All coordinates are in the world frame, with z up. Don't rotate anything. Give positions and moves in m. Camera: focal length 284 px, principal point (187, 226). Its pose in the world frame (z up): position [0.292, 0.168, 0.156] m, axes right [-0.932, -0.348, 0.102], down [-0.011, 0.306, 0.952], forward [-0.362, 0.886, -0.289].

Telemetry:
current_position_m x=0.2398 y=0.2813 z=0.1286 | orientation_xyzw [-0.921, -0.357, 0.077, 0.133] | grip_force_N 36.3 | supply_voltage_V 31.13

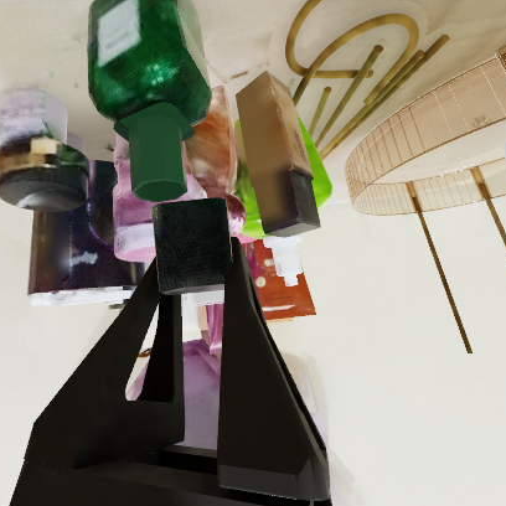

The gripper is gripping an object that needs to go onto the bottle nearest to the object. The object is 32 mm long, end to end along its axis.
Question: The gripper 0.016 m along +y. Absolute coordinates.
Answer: x=0.2398 y=0.2973 z=0.1286
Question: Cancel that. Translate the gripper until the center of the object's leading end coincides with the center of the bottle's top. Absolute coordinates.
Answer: x=0.2522 y=0.2814 z=0.1192
